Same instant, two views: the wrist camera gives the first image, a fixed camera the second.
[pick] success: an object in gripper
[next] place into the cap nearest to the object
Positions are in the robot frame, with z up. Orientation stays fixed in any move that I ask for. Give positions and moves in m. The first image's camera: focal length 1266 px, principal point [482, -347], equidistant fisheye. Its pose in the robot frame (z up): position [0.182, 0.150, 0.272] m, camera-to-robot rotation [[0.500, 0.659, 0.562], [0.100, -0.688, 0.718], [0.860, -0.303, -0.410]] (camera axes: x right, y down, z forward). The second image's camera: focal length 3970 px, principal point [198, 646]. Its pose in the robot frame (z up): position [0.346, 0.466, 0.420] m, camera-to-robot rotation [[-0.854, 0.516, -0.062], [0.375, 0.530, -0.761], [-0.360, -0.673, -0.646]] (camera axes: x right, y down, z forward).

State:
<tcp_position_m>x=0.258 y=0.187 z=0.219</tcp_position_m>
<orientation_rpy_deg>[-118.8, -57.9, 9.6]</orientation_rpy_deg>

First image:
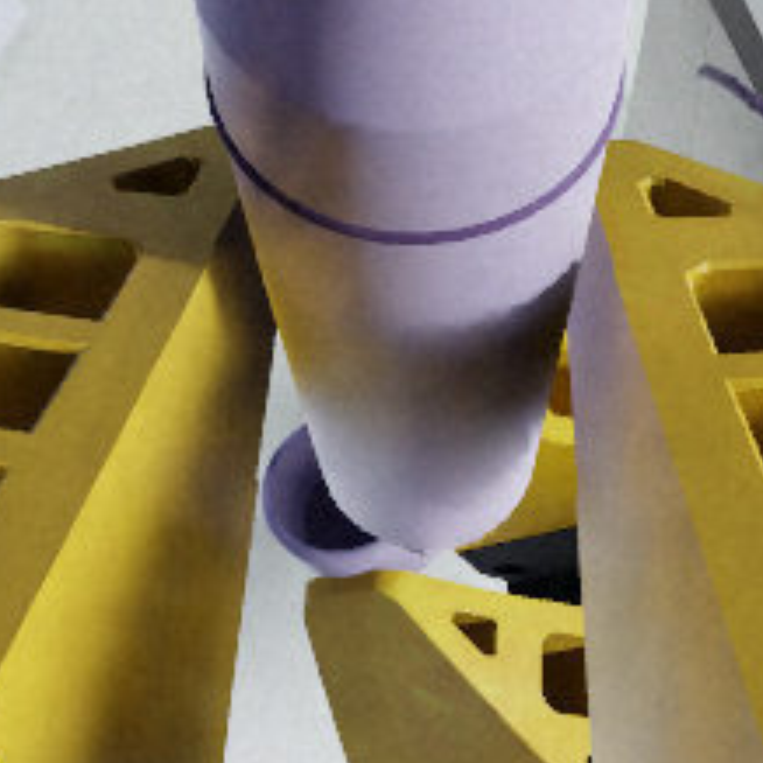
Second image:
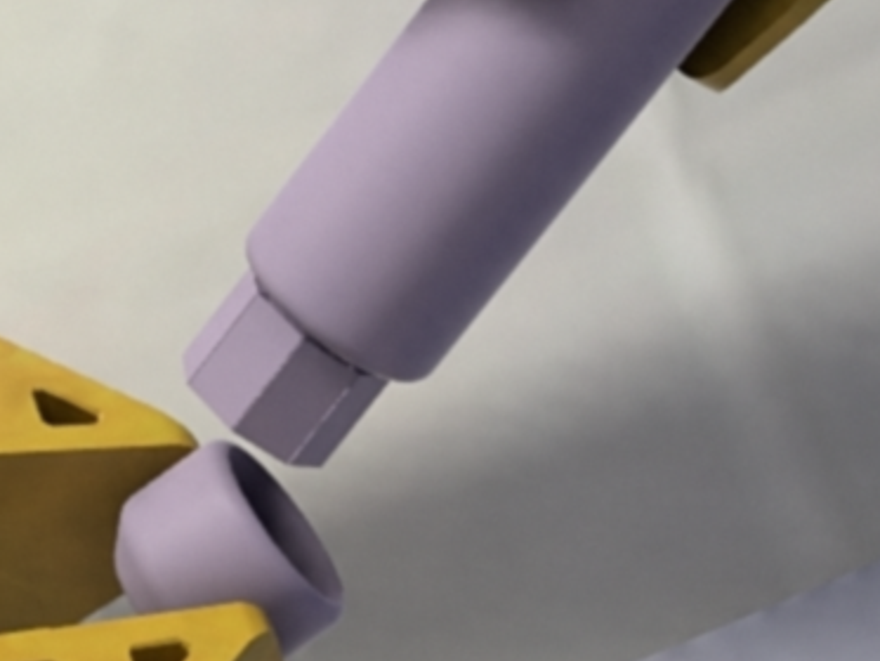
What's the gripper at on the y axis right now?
0.187
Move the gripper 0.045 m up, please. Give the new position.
x=0.258 y=0.187 z=0.264
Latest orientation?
[-118.8, -57.9, 9.6]
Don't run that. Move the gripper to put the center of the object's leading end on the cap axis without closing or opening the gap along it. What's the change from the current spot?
x=-0.003 y=0.001 z=-0.012
